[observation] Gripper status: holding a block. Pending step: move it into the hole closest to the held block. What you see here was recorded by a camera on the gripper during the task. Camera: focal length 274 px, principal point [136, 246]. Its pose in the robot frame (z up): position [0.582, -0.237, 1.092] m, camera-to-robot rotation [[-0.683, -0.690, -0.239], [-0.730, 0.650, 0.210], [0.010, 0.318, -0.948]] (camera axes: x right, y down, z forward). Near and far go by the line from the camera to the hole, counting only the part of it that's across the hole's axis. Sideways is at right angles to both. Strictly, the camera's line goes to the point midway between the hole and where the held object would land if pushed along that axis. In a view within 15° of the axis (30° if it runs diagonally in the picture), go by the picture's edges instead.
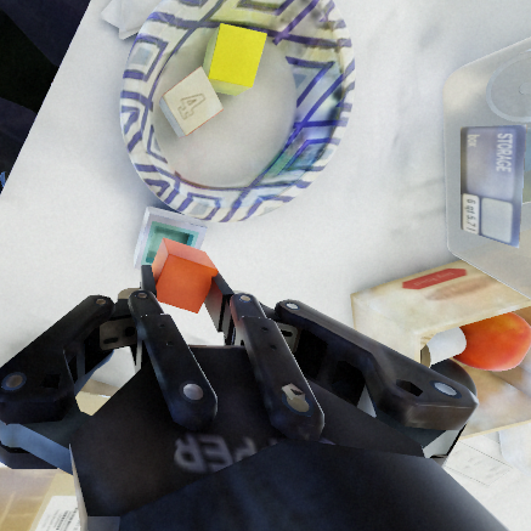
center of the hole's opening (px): [169, 248]
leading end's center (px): [176, 264]
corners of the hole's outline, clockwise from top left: [155, 225], [194, 235], [182, 270], [145, 261]
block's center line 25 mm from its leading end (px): [182, 280]
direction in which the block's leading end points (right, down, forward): [-0.01, -0.32, 0.95]
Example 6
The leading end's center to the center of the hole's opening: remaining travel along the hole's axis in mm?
Unclear from this far: about 18 to 41 mm. A closer look would settle it.
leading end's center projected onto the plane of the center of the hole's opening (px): [169, 248]
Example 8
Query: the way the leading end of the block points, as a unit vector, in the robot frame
[0.00, 0.00, -1.00]
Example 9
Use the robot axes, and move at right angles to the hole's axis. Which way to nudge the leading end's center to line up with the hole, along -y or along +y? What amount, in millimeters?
+y, 0.6 mm
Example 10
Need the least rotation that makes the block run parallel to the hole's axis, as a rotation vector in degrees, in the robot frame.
[0, 0, 0]
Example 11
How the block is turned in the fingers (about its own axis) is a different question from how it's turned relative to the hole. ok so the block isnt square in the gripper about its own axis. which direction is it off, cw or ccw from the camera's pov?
cw
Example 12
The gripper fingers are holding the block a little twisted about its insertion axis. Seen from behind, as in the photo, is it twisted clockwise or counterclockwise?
Clockwise
